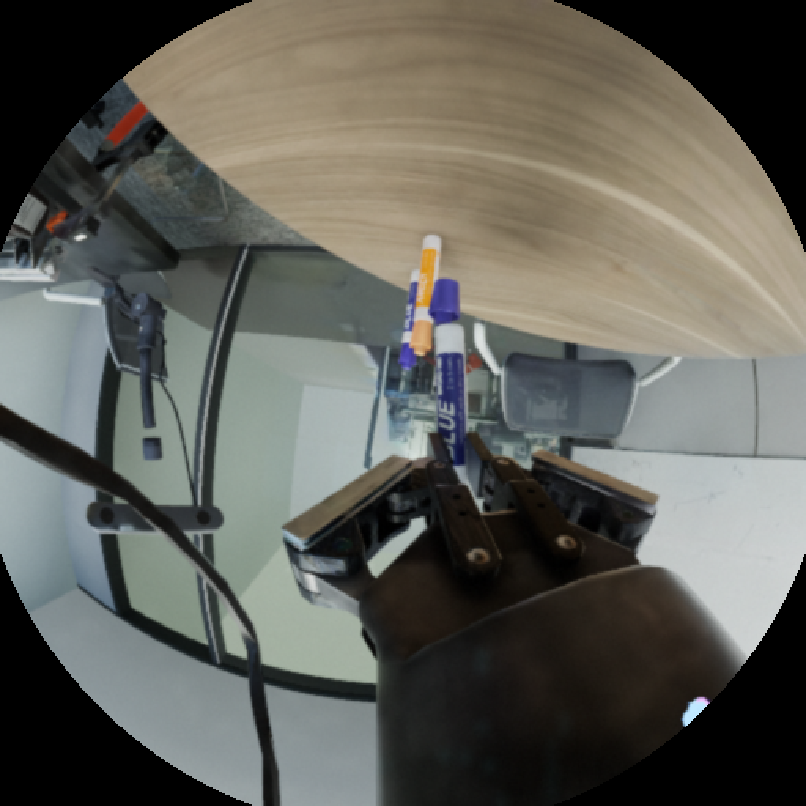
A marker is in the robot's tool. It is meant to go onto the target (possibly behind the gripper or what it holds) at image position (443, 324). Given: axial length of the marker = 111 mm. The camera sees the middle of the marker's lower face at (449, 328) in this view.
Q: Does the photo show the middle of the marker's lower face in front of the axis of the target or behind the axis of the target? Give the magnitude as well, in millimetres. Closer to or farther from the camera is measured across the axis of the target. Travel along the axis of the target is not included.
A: Hard to tell from this view: probably between 4.0 mm in front and 8.0 mm behind. A closer look or another angle would help.

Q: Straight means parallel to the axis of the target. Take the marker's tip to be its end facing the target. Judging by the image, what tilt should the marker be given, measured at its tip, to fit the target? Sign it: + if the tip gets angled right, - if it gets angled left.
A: 7°

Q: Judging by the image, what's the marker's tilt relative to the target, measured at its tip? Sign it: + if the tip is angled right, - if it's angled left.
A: -7°

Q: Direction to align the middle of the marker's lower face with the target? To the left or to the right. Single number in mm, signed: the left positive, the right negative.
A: 4.0
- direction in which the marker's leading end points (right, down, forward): [0.00, -0.99, 0.13]
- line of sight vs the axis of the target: 69°
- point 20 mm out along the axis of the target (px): (439, 356)
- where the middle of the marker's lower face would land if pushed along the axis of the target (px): (449, 325)
